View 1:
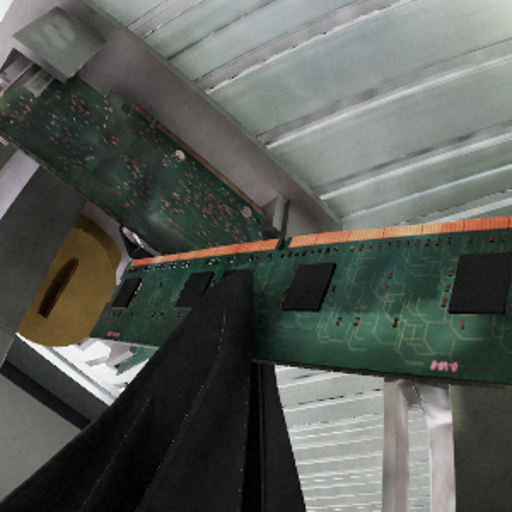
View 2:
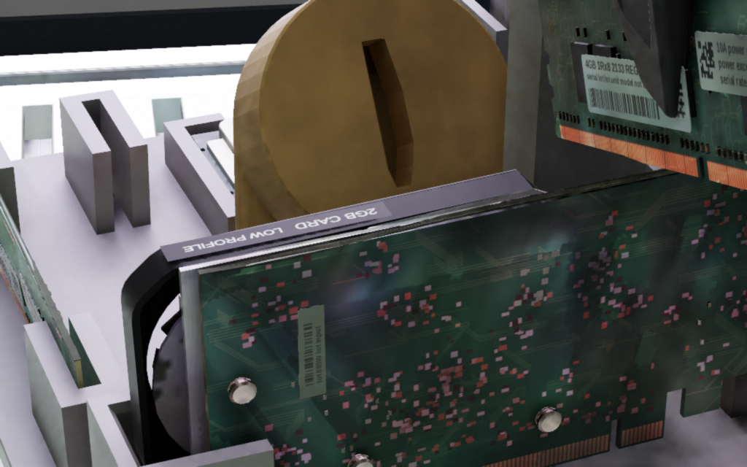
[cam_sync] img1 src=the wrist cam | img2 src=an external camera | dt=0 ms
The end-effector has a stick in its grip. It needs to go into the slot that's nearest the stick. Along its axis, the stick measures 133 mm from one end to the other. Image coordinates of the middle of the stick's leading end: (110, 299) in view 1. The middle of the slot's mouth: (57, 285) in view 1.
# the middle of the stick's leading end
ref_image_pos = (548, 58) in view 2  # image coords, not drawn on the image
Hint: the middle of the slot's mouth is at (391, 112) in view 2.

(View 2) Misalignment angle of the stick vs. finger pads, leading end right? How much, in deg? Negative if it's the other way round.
0
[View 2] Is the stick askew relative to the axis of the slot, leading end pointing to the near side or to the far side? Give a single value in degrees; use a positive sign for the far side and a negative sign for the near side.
9
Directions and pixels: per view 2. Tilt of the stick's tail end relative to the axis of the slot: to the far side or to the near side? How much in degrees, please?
9° to the near side
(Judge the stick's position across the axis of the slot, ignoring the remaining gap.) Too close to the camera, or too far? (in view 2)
Too close.
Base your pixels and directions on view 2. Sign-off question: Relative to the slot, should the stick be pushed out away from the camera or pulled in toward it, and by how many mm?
Out away from the camera, 3.2 mm
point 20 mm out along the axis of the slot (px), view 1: (64, 287)
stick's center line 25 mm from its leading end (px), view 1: (149, 298)
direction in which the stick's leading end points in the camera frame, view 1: [-0.63, -0.01, 0.77]
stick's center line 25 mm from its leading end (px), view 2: (592, 64)
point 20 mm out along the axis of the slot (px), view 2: (421, 101)
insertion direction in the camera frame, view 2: [-0.33, 0.06, 0.94]
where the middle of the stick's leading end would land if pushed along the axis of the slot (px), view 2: (380, 117)
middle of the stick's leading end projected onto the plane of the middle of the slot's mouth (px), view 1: (63, 287)
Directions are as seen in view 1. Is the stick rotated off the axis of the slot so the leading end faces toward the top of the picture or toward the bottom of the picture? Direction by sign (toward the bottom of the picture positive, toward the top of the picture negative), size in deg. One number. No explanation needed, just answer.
4
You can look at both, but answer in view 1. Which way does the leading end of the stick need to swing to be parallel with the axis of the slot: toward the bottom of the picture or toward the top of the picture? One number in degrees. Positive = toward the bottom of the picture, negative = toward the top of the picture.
-4
